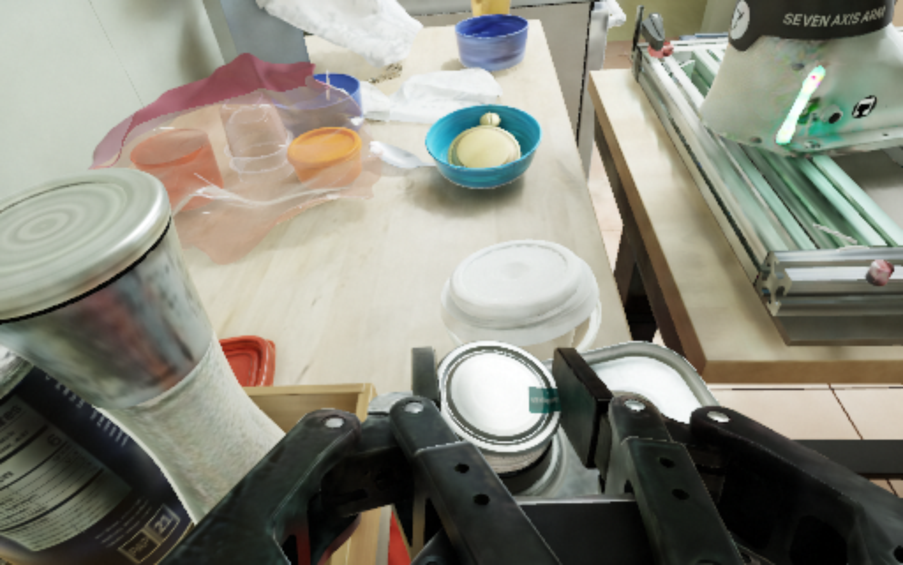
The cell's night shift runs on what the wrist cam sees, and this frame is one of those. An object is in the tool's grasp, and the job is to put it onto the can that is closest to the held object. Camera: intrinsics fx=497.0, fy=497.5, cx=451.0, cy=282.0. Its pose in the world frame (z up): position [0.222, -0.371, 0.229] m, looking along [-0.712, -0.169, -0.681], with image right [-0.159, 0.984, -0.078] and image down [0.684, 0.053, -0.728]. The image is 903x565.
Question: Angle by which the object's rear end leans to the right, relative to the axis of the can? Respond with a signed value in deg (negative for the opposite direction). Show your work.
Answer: Leading end at [489, 413]
10 mm back along its center line: [495, 396]
If it were straight, that would be at [489, 396]
The difference has a component of 6.6 px to the right
At about 3.08 px/mm, that's 6.6 / 3.08 = 2.1 mm
Its rear end leans asin(2.1 / 10) = 12° that way, so its leading end points to the left
Final answer: 12
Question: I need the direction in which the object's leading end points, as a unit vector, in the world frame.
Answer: [0.01, -0.22, -0.98]
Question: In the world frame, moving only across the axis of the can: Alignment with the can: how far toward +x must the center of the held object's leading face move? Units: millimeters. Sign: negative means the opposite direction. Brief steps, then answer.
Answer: Move to the right ≈ 2.9 mm, along [-0.13, 0.99, 0.00]
Move further from the camera ≈ 0.6 mm, along [-0.99, -0.13, 0.00]
x: 2.9 × -0.13 + 0.6 × -0.99 = -1.0 mm
Final answer: -1.0
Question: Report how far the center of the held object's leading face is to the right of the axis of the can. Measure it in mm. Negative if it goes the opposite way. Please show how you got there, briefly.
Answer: Leading end at [489, 413], can at [498, 426]
Gap along the axis ≈ 9.5 mm
Pushed straight on, it lands at [490, 427]
Its miss has a component of 8.2 px to the left
Scale that way ≈ 2.85 px/mm
Offset = 8.2 / 2.85 = 2.9 mm
Final answer: -2.9
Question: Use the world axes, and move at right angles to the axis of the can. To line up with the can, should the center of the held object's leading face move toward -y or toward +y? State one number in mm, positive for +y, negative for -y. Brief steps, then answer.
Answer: Move to the right ≈ 2.9 mm, along [-0.13, 0.99, 0.00]
Move further from the camera ≈ 0.6 mm, along [-0.99, -0.13, 0.00]
y: 2.9 × 0.99 + 0.6 × -0.13 = 2.8 mm
Final answer: 2.8
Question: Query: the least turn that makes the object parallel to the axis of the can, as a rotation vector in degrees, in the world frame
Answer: [12, 1, 0]
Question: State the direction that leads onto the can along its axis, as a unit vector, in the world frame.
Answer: [0.00, 0.00, -1.00]
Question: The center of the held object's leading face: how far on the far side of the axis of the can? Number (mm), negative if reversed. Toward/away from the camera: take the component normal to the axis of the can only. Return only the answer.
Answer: -0.6
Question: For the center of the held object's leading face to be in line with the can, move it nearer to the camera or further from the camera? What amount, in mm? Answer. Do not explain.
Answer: Further, 0.6 mm
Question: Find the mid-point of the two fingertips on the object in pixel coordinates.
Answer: [491, 373]
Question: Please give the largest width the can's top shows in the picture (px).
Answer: 110 px
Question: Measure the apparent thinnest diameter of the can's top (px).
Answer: 97 px
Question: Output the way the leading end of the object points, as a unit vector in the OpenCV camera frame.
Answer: [-0.14, 0.71, 0.69]
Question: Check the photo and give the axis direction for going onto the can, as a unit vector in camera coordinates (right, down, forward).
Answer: [0.08, 0.73, 0.68]
